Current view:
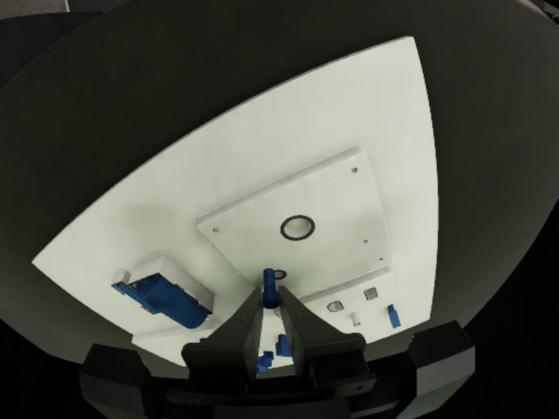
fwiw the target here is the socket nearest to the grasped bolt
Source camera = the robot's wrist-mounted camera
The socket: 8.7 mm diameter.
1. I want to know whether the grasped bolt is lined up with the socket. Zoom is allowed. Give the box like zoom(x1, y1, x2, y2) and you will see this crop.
zoom(230, 230, 340, 340)
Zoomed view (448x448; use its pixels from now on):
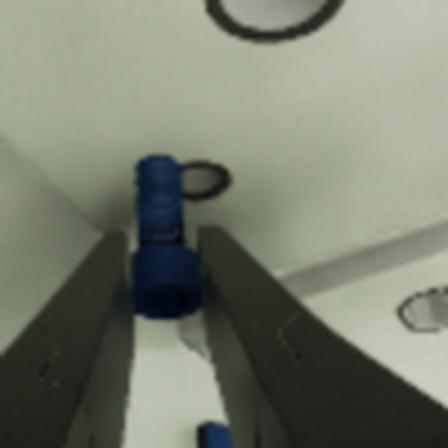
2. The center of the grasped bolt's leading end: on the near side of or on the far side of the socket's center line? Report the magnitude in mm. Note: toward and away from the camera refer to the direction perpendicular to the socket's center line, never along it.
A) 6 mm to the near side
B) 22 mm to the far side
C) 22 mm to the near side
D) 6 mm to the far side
A
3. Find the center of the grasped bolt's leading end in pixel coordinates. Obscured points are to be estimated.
[158, 167]
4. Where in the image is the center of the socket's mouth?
[196, 182]
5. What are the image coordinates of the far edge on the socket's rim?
[197, 195]
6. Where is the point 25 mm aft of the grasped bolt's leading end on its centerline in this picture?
[166, 283]
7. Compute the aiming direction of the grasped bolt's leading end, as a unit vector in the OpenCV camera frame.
[-0.08, -0.61, 0.79]
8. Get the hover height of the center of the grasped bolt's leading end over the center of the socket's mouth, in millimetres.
1 mm
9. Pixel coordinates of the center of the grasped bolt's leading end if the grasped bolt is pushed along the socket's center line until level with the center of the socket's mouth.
[158, 164]
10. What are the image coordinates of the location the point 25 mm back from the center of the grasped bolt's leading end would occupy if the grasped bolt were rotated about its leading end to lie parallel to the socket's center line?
[166, 285]
